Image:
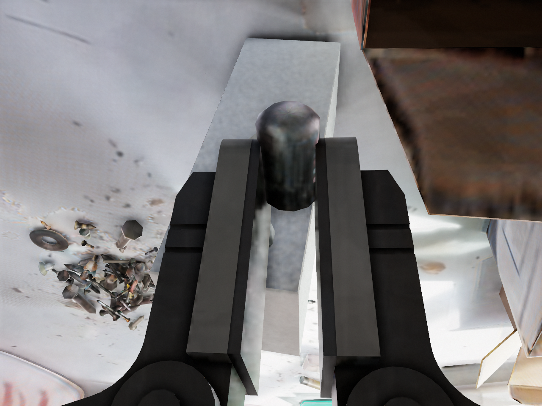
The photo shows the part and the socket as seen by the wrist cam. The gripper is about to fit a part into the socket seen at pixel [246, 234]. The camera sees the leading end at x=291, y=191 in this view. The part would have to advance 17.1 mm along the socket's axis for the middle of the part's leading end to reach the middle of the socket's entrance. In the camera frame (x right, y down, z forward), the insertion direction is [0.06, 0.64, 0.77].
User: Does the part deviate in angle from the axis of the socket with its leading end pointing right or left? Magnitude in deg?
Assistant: 0°
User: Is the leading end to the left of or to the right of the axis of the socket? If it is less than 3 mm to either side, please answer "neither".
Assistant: Right
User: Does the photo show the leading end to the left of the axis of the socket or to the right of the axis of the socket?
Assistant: Right
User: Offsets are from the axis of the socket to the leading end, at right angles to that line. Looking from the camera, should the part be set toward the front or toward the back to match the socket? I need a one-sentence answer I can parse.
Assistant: It should be set toward the back.
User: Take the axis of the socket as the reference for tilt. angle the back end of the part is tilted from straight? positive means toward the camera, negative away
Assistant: -4°
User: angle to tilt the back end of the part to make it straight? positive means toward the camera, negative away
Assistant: +4°
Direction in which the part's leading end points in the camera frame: [0.07, 0.69, 0.72]
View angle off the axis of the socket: 36°
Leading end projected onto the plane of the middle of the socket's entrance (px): x=292, y=243
